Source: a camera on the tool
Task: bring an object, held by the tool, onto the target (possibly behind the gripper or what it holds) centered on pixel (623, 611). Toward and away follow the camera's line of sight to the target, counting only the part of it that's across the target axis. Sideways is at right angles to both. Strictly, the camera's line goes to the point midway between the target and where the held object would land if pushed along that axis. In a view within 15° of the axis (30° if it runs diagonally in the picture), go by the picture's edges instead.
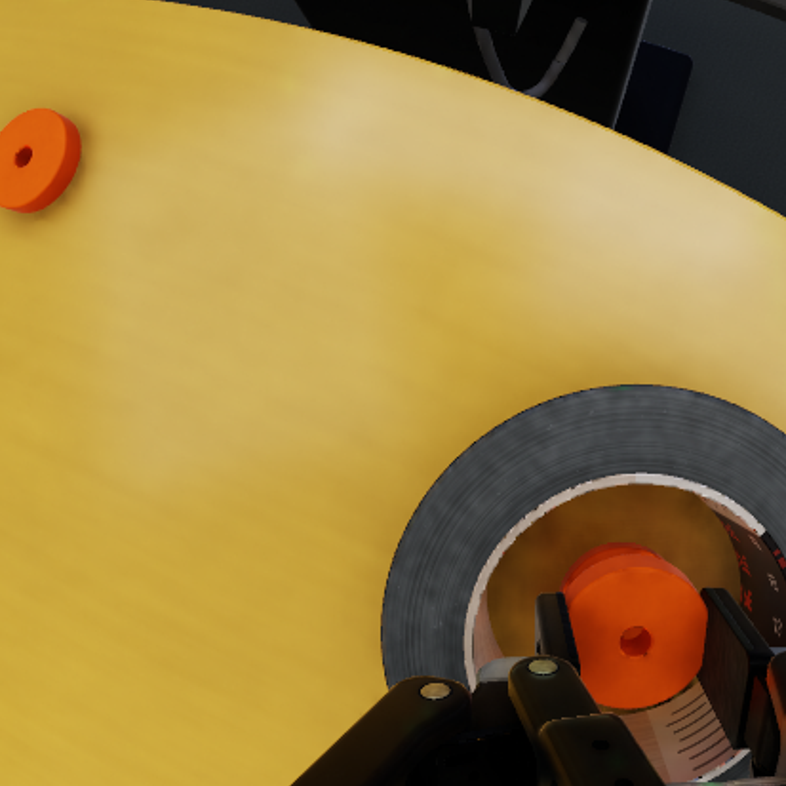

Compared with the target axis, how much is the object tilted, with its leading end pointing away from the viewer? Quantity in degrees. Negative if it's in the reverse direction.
-9
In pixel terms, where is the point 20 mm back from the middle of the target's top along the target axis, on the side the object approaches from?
(633, 632)
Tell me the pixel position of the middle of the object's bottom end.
(628, 624)
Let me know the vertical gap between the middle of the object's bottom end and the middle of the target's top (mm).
28.0 mm
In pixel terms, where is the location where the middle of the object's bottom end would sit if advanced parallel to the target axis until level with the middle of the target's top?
(616, 595)
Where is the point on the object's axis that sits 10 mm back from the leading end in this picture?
(636, 642)
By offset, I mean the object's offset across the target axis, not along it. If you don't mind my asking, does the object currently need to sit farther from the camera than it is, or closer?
farther
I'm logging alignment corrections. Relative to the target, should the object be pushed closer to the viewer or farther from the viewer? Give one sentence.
It should be pushed farther from the viewer.
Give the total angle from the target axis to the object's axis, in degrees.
9°
